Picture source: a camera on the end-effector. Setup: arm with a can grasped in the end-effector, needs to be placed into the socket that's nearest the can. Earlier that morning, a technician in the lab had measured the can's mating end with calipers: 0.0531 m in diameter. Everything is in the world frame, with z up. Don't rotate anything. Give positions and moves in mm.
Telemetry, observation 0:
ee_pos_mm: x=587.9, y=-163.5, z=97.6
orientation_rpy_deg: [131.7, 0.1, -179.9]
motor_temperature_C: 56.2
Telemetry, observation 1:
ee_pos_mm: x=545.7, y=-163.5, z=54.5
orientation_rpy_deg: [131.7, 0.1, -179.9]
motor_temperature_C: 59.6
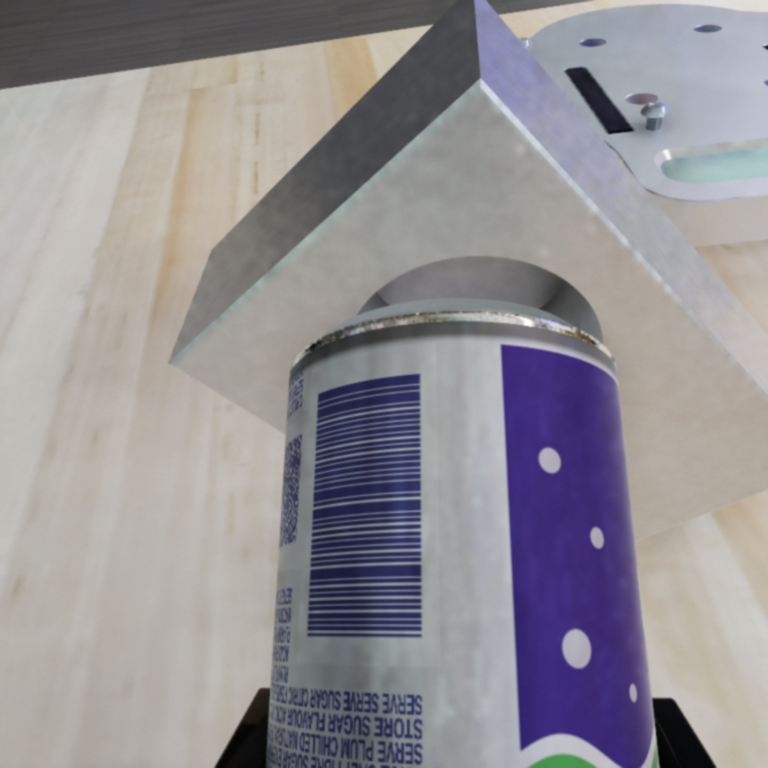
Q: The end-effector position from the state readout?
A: x=545.7, y=-163.5, z=54.5

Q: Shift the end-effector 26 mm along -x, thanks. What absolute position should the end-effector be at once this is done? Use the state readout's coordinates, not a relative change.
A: x=519.7, y=-163.5, z=54.5
